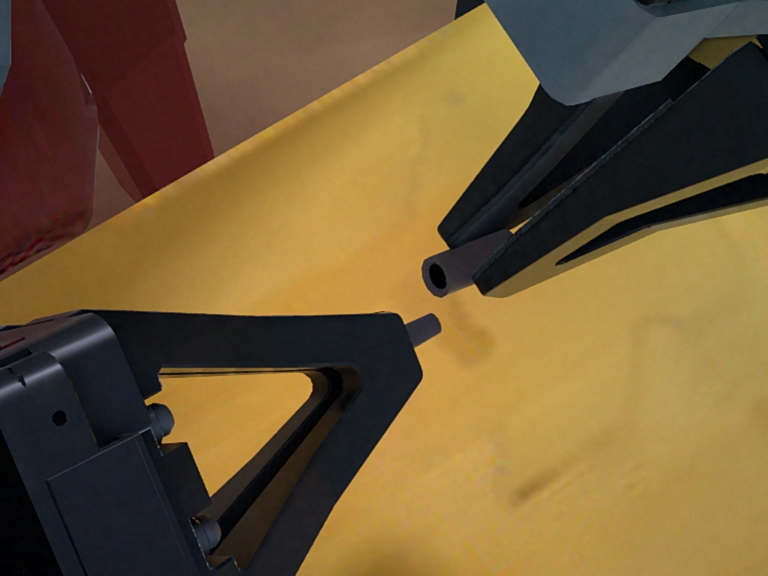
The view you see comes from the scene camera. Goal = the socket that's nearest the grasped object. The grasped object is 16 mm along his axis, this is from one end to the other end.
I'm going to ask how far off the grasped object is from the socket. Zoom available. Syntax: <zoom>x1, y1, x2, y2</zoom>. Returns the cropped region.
<zoom>370, 230, 540, 400</zoom>
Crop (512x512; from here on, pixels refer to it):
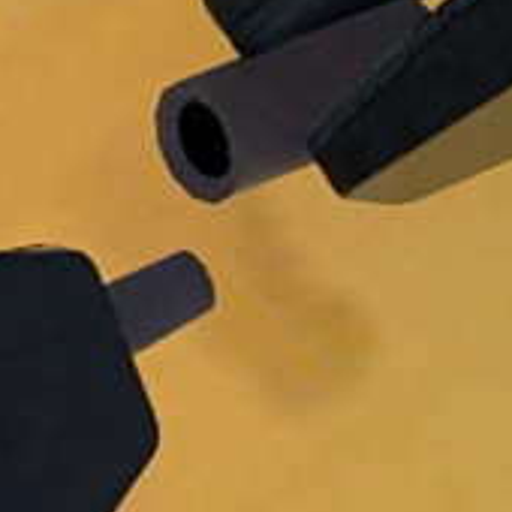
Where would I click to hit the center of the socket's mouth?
(198, 142)
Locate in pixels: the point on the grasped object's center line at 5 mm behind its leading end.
(135, 311)
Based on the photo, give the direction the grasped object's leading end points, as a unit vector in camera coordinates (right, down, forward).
[0.78, -0.39, 0.48]
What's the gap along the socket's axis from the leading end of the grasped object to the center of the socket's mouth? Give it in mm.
1 mm
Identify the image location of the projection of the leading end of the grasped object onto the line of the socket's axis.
(182, 148)
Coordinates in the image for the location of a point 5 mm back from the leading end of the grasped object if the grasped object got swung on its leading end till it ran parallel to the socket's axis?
(135, 304)
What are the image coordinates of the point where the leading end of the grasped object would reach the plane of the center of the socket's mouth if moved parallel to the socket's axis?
(210, 274)
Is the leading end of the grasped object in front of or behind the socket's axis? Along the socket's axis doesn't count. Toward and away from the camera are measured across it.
behind
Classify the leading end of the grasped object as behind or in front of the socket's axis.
behind
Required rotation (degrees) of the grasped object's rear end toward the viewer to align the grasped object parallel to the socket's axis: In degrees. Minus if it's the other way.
5
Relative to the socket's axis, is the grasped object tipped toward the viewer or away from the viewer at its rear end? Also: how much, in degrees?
away, 5°
